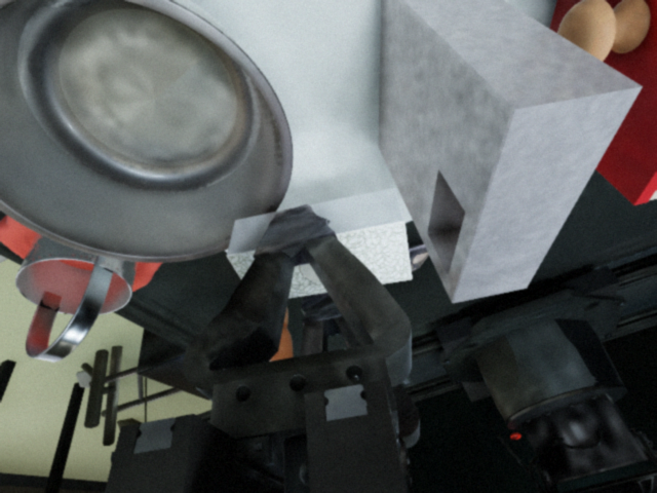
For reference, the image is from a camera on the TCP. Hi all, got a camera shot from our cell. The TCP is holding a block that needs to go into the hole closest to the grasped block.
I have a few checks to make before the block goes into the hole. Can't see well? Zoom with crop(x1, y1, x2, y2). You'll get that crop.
crop(180, 50, 590, 460)
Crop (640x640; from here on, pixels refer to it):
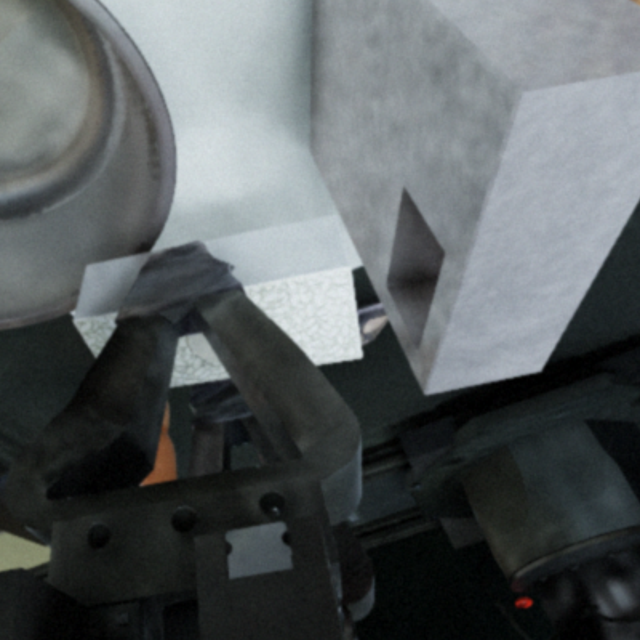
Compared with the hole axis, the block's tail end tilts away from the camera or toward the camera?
away
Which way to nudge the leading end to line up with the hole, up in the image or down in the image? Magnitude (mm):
up, 1 mm
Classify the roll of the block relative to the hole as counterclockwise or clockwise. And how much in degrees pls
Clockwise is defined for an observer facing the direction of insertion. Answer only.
counterclockwise, 6.6 deg
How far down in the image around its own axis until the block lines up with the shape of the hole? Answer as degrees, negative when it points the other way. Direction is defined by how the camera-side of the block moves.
6.6
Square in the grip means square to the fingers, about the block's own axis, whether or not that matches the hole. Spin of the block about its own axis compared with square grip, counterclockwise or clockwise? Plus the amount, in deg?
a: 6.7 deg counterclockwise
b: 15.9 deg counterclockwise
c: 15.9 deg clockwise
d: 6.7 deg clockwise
a
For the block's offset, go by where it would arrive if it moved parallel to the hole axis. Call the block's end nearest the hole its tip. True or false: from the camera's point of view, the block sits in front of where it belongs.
False
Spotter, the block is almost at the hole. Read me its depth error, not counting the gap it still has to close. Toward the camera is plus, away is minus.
-15 mm
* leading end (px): (349, 287)
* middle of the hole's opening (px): (411, 271)
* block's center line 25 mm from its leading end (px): (259, 304)
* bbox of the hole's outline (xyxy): [385, 185, 445, 351]
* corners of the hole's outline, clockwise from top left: (403, 185), (445, 253), (418, 351), (385, 285)
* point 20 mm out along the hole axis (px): (331, 287)
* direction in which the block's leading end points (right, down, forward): [0.97, -0.19, -0.14]
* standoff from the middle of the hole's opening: 12 mm
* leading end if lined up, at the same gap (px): (365, 280)
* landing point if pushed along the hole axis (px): (391, 279)
